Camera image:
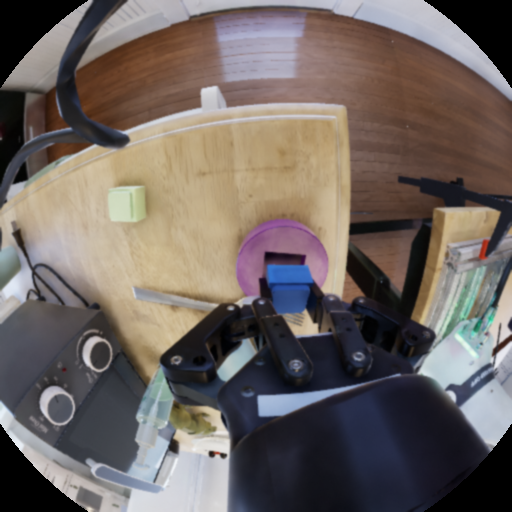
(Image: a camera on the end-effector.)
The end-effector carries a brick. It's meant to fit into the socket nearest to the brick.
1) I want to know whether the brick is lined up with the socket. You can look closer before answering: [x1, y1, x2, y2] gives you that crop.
[240, 250, 340, 350]
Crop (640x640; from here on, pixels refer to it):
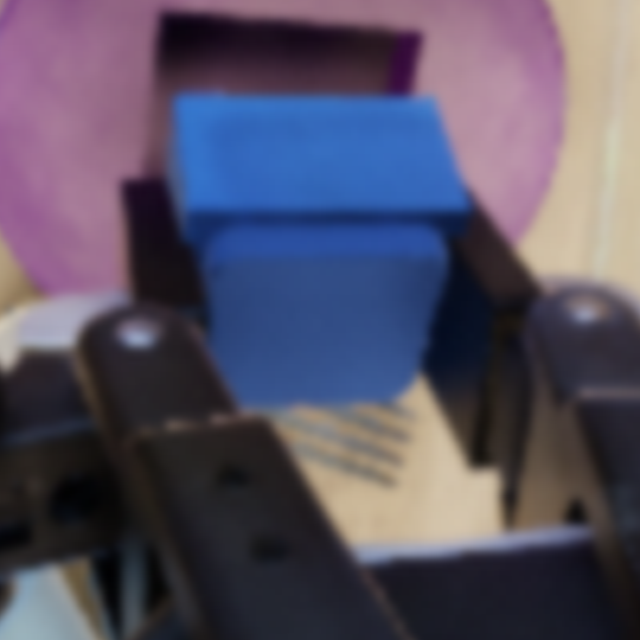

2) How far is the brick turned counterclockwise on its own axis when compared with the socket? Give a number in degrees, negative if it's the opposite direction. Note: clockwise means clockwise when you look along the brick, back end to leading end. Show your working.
Across its leading end, its midline runs from x=163, y=192 to x=411, y=191
Matched to the socket, that would run from x=163, y=189 to x=410, y=194
So it's rolled about 2° counterclockwise
Answer: 2

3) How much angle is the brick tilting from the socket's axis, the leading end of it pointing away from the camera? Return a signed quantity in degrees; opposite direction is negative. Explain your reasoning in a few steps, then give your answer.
If it were straight, the brick would be seen about 32° from end-on
It's seen about 45° from end-on
Its back end leans 45 - 32 = 13° away from the camera, so its leading end points towards the camera
Answer: -13
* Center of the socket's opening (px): x=276, y=139
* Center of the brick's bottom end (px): x=289, y=192
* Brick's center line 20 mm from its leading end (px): x=313, y=312
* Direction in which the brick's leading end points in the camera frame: [-0.04, -0.61, 0.79]
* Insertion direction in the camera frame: [0.01, -0.41, 0.91]
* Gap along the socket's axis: 18.1 mm
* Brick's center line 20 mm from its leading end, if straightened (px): x=308, y=282
